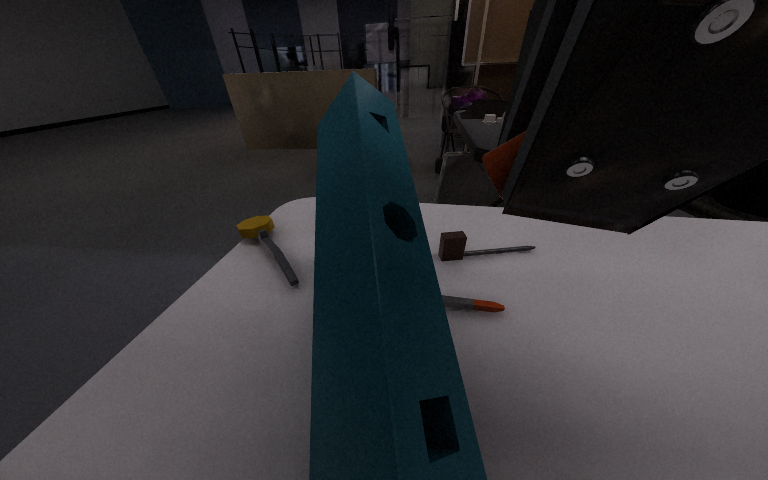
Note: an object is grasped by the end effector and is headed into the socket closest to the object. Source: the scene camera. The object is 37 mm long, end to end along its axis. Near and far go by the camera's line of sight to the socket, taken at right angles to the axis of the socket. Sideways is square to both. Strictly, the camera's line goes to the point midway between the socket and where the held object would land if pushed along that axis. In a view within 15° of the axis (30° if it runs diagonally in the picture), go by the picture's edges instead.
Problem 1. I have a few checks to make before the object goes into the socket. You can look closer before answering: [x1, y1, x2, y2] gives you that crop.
[320, 110, 550, 340]
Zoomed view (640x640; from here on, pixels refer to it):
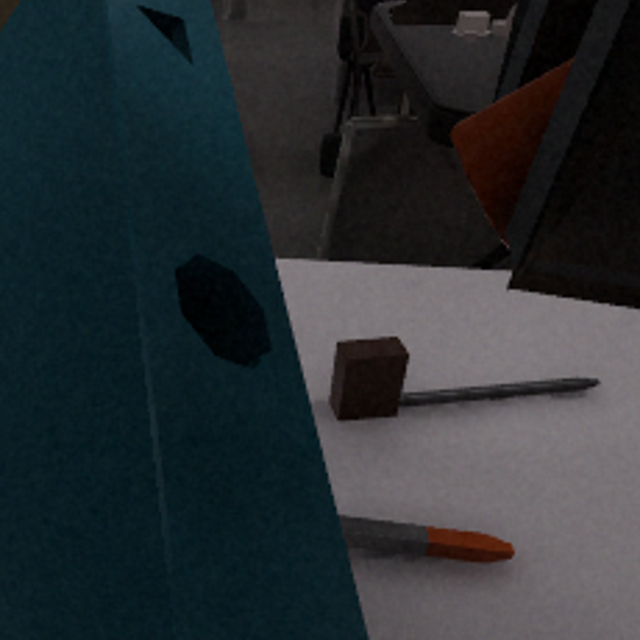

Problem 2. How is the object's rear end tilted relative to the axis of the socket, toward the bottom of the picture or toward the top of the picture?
down

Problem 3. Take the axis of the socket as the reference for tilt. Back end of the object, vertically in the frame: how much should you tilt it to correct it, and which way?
8°, up

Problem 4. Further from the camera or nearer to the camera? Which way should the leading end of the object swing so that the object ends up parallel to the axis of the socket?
further

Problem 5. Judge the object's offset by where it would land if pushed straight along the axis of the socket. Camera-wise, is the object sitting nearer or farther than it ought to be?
farther

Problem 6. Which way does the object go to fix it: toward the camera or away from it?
Toward the camera, 2.1 mm.

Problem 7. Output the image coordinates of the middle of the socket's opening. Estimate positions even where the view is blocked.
(224, 310)

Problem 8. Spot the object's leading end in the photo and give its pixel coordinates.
(480, 188)

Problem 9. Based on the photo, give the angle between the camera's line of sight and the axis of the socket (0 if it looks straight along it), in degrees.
58°

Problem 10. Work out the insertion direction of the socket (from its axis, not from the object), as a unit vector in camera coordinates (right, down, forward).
[-0.64, 0.46, 0.61]

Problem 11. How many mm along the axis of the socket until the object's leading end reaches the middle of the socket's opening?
28.6 mm

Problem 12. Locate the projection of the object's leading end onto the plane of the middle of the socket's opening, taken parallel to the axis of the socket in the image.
(257, 339)
